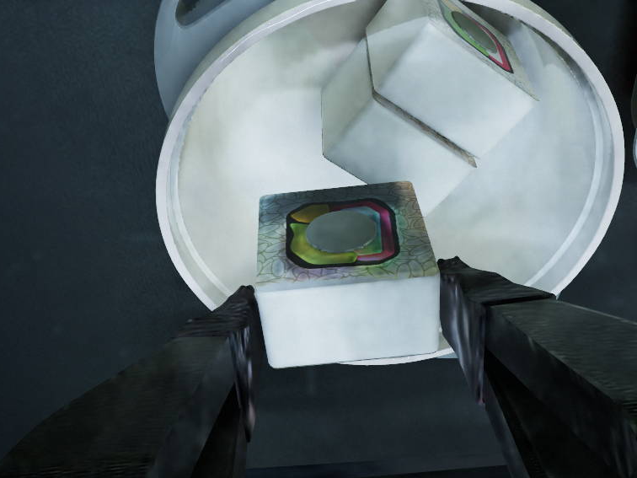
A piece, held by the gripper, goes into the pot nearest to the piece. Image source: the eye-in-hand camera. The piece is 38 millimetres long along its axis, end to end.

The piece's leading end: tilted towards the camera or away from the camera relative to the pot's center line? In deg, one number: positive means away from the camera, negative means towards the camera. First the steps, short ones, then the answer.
If it were straight, the piece would be seen about 38° from end-on
It's seen about 34° from end-on
Its rear end leans 38 - 34 = 4° towards the camera, so its leading end points away from the camera
=> 4
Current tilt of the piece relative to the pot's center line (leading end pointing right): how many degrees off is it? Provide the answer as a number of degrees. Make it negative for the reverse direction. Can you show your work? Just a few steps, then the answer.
Leading end at (338, 223)
30 mm back along its center line: (348, 301)
If it were straight, that would be at (347, 309)
The difference has a component of 2.6 px right
At about 4.63 px/mm, that's 2.6 / 4.63 = 0.6 mm
Its rear end leans asin(0.6 / 30) = 1° that way, so its leading end points left
=> -1
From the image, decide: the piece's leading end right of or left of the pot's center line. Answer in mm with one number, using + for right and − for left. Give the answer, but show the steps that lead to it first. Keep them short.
Leading end at (338, 223), pot at (389, 214)
Gap along the axis ≈ 2.9 mm
Pushed straight in, it lands at (337, 216)
Its miss has a component of 51.2 px left
Scale that way ≈ 3.97 px/mm
Offset = 51.2 / 3.97 = 12.9 mm
=> -12.9
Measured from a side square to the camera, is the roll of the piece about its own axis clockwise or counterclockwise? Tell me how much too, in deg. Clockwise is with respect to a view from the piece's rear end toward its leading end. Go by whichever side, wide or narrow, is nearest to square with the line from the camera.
2° clockwise
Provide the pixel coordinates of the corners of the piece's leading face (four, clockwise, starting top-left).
(259, 194), (411, 179), (412, 250), (270, 265)
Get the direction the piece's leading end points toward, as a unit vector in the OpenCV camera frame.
[-0.04, -0.58, 0.82]
